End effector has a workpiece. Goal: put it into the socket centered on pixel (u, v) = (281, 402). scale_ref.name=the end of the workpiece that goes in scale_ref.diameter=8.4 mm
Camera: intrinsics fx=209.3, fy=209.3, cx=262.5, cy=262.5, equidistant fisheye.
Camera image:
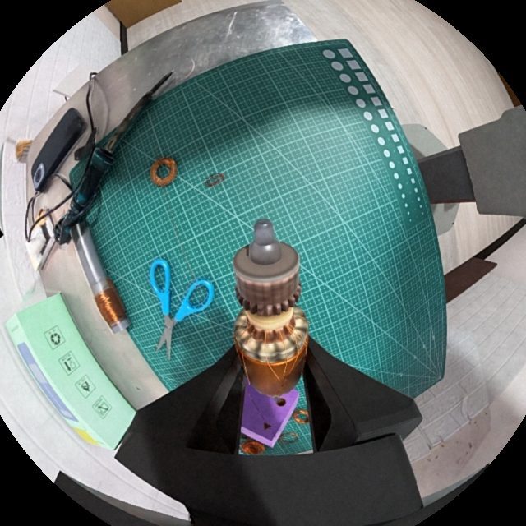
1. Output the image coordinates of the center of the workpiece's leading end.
(276, 398)
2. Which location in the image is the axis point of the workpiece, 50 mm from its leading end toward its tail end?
(274, 376)
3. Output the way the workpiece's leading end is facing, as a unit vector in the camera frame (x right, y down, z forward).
[0.07, 0.80, 0.59]
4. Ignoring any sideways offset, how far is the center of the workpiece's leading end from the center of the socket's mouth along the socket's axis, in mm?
Unclear at this size: roughly 16 to 39 mm. A closer look would settle it.
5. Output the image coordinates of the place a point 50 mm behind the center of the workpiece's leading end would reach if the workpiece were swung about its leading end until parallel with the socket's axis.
(275, 367)
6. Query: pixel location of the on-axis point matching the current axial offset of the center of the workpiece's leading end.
(281, 387)
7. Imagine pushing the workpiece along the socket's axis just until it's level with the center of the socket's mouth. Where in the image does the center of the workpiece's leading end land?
(276, 412)
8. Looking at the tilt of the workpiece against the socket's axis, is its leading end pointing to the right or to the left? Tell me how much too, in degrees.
right, 1 degree
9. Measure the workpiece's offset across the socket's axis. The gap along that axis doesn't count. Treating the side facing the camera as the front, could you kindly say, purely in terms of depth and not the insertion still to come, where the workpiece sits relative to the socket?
In front of it
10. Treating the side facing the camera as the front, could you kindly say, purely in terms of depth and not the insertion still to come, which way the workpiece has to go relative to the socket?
Toward the back
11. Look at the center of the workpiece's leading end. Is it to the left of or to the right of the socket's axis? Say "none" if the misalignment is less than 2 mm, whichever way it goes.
left
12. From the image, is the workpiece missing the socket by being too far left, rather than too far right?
Yes
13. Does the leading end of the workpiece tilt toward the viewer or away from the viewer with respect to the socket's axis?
away
